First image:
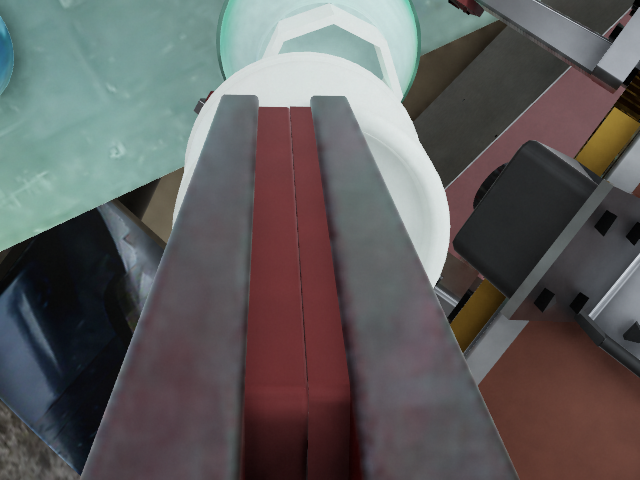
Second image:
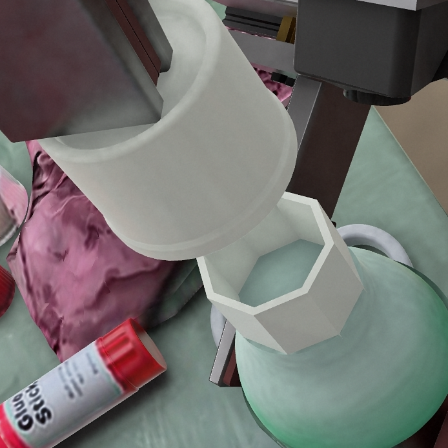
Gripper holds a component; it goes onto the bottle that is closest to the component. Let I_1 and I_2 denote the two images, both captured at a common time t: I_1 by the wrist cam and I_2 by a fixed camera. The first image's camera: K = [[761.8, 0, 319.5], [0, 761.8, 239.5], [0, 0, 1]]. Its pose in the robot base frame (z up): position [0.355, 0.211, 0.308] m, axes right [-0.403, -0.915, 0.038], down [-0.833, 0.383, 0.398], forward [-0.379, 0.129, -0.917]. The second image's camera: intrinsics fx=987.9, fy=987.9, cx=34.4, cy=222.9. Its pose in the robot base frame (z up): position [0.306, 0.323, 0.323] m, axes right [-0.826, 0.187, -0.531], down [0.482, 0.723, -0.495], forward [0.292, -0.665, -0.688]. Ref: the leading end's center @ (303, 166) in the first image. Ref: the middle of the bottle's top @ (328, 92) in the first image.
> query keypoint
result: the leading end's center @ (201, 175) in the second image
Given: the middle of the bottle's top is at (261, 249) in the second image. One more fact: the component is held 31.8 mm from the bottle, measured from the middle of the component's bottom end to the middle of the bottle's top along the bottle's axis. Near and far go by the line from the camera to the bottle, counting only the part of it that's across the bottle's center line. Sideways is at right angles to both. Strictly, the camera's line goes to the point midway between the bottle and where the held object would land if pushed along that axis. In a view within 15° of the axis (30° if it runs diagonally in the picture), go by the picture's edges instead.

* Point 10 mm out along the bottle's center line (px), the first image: (331, 105)
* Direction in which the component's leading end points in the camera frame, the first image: [-0.06, -0.38, 0.92]
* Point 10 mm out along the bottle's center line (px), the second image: (239, 221)
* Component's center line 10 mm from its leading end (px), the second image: (171, 137)
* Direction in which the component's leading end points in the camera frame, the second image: [0.54, 0.51, 0.67]
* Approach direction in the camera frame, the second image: [0.53, 0.49, 0.69]
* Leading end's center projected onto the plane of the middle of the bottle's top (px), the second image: (277, 271)
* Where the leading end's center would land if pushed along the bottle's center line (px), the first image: (300, 110)

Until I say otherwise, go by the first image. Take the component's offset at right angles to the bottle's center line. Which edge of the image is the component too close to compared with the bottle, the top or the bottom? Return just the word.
bottom

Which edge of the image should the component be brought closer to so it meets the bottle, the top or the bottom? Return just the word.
top
